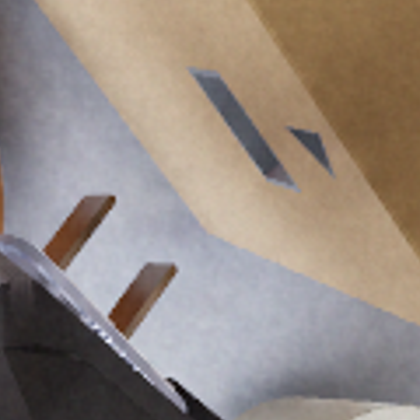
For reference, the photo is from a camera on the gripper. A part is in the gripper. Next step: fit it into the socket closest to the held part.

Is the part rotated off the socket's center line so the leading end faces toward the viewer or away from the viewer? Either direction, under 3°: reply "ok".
Away
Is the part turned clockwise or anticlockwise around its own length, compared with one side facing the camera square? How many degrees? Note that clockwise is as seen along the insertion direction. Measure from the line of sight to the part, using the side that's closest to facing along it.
28° clockwise
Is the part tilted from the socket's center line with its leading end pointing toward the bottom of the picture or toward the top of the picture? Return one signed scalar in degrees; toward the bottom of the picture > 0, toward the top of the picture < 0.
-11
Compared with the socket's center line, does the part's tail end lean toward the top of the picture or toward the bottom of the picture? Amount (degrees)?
11° down
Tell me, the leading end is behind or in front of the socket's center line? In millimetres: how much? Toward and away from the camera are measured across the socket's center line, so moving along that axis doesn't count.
0.4 mm in front
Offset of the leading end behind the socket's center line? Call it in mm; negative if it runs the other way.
-0.4
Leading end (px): (132, 231)
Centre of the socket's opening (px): (243, 129)
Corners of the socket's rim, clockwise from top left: (192, 73), (220, 78), (295, 186), (264, 176)
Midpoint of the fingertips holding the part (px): (33, 335)
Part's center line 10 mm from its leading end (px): (89, 290)
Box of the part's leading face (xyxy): [84, 192, 181, 269]
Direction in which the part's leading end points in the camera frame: [0.56, -0.77, 0.32]
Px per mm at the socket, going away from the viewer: 2.1
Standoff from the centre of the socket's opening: 19.7 mm
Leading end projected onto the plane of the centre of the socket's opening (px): (246, 132)
